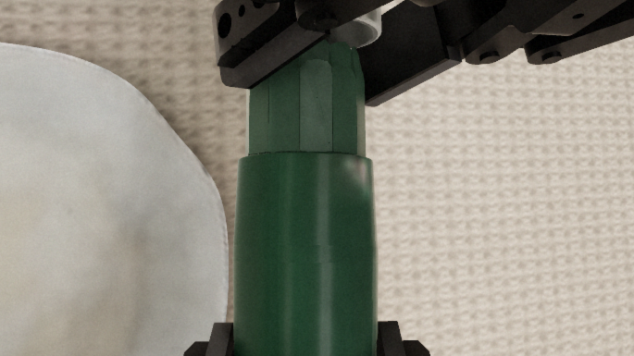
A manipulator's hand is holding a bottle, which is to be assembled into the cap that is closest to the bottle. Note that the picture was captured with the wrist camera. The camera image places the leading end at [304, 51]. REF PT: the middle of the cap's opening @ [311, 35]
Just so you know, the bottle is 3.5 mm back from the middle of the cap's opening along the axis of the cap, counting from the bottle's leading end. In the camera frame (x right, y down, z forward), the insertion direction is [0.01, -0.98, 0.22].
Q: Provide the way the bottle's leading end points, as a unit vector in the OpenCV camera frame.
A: [0.01, -0.98, 0.22]
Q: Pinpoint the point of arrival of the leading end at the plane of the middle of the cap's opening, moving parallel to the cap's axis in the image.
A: [304, 39]
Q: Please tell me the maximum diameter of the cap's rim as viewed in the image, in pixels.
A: 123 px
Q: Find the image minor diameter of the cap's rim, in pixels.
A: 36 px
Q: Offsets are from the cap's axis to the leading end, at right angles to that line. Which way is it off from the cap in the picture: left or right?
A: Left
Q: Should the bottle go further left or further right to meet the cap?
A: right
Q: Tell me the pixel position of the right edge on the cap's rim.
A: [373, 34]
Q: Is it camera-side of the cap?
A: No.
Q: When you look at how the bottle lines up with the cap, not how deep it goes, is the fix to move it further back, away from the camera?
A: No
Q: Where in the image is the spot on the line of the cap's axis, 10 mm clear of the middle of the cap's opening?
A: [311, 69]
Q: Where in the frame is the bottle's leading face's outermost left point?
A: [251, 51]
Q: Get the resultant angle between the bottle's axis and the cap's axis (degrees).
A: 0 degrees
